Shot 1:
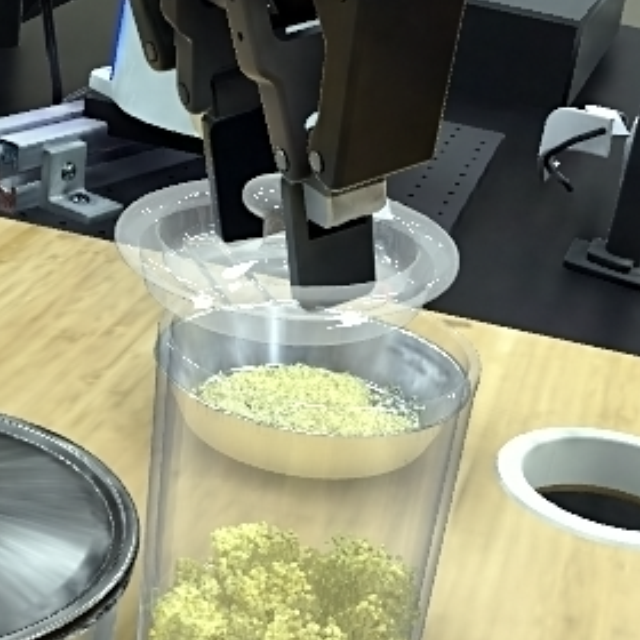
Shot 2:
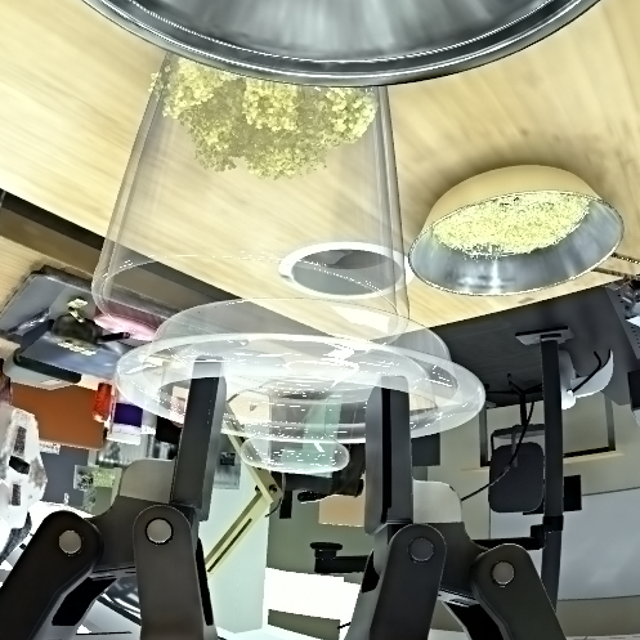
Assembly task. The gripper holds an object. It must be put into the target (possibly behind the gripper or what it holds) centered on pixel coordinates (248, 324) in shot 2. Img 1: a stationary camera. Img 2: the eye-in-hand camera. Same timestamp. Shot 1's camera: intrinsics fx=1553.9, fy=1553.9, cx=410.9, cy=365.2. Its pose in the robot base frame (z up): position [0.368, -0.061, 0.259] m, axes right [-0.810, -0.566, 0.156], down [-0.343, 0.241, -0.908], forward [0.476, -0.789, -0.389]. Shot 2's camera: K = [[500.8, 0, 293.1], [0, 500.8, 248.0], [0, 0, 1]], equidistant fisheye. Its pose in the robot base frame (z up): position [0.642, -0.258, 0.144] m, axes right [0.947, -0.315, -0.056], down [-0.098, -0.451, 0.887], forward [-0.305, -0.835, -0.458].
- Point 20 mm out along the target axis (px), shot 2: [241, 396]
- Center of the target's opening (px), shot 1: [322, 338]
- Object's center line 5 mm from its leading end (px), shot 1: [286, 271]
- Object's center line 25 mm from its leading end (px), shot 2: [294, 452]

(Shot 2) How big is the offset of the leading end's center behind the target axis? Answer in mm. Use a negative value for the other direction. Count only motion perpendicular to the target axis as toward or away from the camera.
-4

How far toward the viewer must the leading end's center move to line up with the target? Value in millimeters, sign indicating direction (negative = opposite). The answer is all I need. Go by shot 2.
-4
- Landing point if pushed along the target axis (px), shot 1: [281, 319]
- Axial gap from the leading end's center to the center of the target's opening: 9 mm
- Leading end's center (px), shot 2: [301, 356]
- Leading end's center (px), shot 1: [285, 288]
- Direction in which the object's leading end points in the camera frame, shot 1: [-0.11, 0.89, 0.43]
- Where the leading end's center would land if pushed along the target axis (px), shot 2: [302, 323]

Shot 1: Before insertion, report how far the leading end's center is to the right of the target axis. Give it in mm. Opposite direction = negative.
-12

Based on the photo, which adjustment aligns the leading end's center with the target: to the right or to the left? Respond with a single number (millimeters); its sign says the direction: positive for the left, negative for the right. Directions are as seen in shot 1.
-12

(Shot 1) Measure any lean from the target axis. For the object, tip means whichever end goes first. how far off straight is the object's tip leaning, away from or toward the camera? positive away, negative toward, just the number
+2.5°
